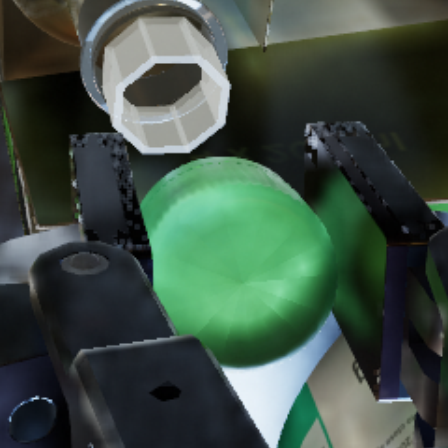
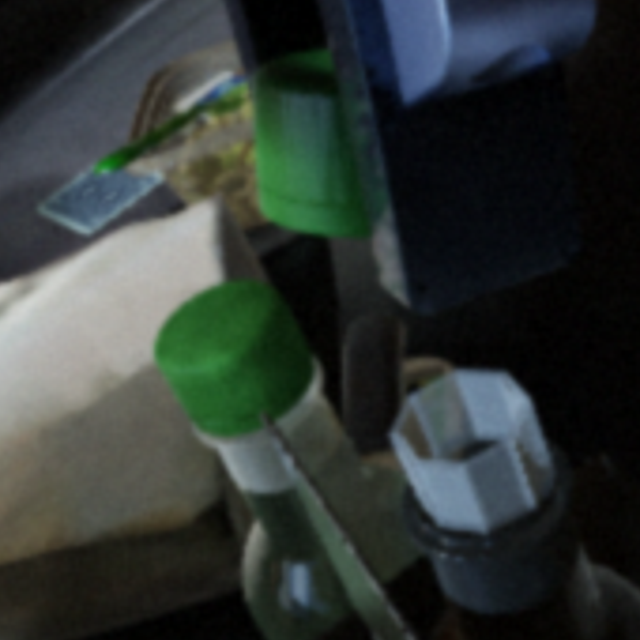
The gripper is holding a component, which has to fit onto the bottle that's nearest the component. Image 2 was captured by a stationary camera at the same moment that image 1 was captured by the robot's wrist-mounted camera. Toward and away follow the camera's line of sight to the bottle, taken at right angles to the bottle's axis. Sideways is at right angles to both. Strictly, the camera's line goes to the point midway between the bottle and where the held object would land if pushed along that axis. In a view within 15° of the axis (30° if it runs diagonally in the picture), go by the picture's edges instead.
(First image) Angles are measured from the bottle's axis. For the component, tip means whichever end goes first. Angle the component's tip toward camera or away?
toward
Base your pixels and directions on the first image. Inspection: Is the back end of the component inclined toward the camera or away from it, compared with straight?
The back end is inclined 22° toward the camera.
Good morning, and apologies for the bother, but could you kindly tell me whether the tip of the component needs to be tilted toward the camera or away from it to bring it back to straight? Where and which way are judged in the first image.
Toward
